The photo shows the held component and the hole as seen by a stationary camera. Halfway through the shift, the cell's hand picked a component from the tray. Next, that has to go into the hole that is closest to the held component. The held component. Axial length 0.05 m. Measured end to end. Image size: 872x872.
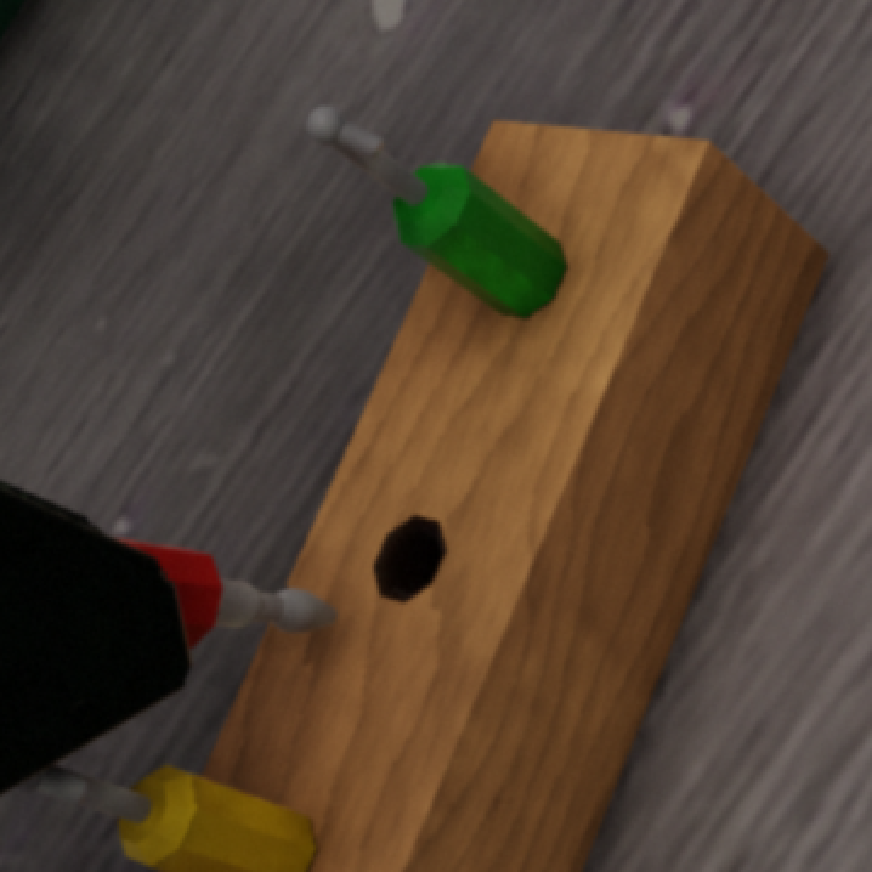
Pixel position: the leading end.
[333, 615]
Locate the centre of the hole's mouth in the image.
[409, 558]
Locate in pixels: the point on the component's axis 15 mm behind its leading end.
[210, 600]
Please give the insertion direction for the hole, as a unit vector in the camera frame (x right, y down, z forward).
[0.51, 0.37, 0.78]
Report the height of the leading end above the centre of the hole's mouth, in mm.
2.3 mm
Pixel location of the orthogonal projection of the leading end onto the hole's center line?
[394, 550]
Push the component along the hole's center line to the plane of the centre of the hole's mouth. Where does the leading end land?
[348, 623]
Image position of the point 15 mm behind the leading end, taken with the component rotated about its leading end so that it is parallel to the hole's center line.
[225, 564]
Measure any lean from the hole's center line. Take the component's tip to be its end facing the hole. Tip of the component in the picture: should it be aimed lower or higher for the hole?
lower
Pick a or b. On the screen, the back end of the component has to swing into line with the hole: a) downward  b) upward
b
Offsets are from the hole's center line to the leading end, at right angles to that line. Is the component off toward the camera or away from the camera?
away from the camera
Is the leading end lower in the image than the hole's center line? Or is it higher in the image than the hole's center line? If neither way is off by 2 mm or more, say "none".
lower
